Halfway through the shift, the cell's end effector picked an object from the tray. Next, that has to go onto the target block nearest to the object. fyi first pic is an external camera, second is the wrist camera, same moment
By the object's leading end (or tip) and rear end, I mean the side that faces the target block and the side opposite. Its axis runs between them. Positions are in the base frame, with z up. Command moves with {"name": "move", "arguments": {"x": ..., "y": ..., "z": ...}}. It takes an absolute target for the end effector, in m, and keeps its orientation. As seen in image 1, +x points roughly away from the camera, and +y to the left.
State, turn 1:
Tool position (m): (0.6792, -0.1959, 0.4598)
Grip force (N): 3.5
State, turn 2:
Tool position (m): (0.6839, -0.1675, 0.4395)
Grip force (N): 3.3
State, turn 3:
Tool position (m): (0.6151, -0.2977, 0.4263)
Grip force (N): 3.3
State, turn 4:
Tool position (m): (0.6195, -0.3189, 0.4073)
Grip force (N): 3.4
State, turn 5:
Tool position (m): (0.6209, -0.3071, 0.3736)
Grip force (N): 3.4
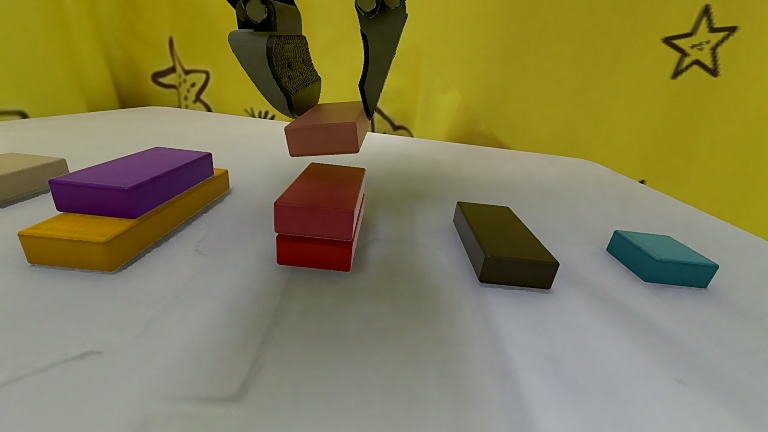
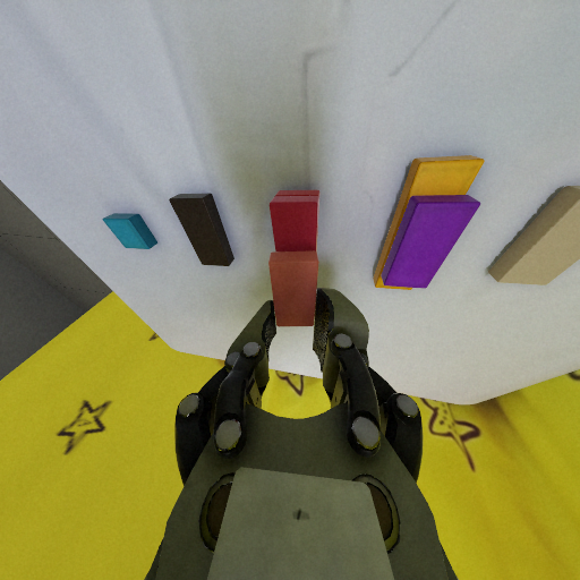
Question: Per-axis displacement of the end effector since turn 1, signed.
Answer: (-0.0583, -0.1112, -0.0862)
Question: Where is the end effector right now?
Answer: (0.6209, -0.3071, 0.3736)
